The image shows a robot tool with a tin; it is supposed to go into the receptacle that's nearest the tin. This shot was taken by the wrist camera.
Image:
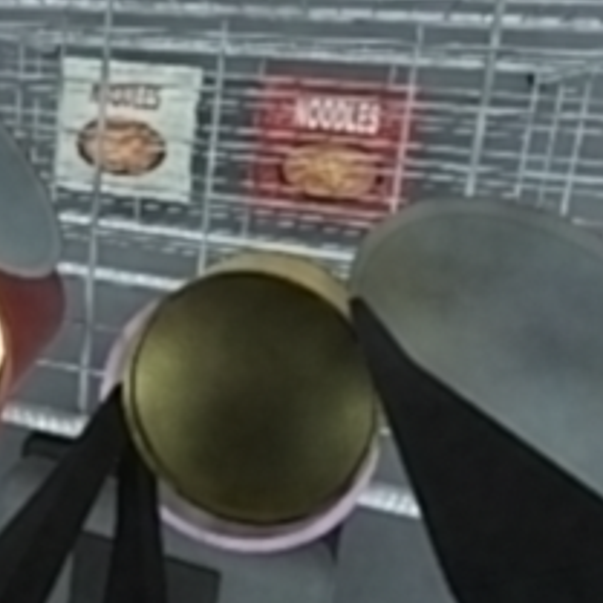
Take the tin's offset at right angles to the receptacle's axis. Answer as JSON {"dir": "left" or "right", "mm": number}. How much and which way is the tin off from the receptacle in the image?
{"dir": "right", "mm": 3.2}
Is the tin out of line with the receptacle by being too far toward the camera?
Yes
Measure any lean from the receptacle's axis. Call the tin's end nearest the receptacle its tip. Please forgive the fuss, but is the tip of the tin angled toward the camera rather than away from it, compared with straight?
No
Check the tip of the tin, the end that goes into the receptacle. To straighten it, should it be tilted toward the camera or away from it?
Toward the camera
